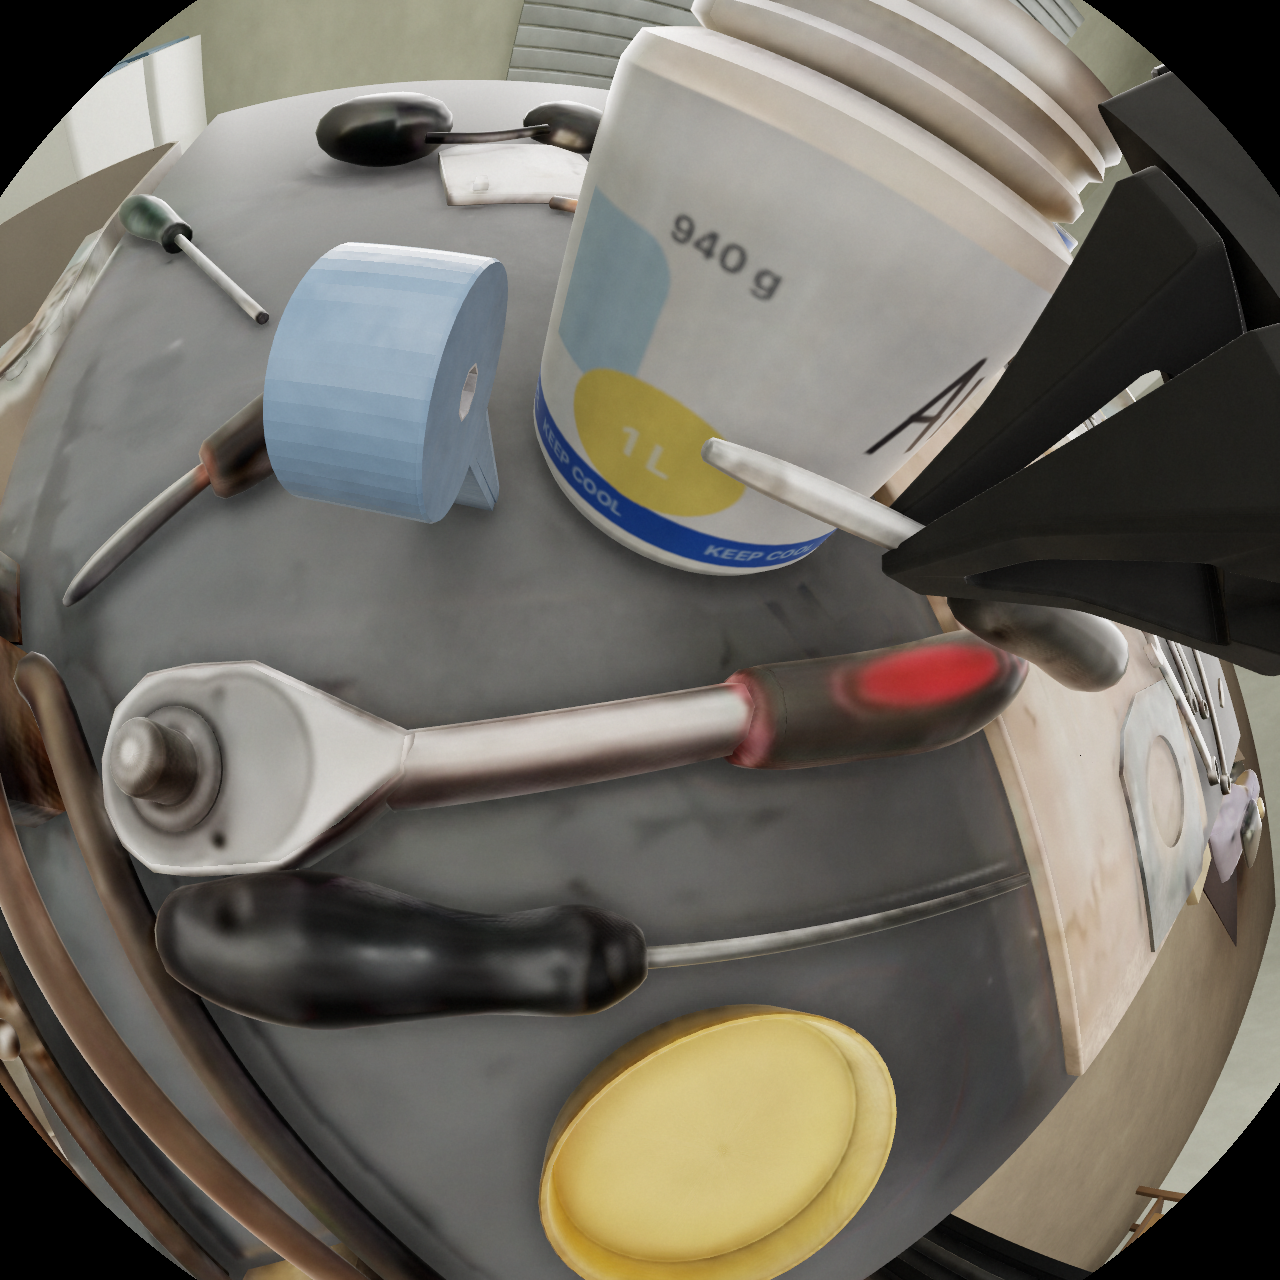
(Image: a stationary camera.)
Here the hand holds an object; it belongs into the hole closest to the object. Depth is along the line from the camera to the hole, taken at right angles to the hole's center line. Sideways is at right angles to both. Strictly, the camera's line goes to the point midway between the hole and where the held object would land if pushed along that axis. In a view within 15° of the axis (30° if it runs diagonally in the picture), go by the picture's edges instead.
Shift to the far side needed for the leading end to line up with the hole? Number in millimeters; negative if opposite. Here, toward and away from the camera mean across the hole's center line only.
2.1
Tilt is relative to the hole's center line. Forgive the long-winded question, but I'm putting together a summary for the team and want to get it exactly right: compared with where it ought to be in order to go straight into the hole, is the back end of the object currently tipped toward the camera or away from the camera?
Away
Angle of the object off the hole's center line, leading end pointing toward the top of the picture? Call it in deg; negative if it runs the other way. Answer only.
5
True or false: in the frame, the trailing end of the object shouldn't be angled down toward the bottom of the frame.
True
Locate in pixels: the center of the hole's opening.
(468, 392)
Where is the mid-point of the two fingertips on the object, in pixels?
(897, 556)
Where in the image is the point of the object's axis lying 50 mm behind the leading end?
(928, 554)
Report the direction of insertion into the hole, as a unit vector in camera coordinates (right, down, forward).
[-0.96, -0.21, -0.21]
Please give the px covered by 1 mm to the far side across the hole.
1.4
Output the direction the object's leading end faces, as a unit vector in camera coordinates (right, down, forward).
[-0.91, -0.22, -0.36]
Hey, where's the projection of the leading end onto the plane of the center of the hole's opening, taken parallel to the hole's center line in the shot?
(466, 388)
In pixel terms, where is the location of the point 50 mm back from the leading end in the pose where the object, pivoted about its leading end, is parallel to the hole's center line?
(960, 546)
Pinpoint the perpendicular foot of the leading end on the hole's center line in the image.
(700, 450)
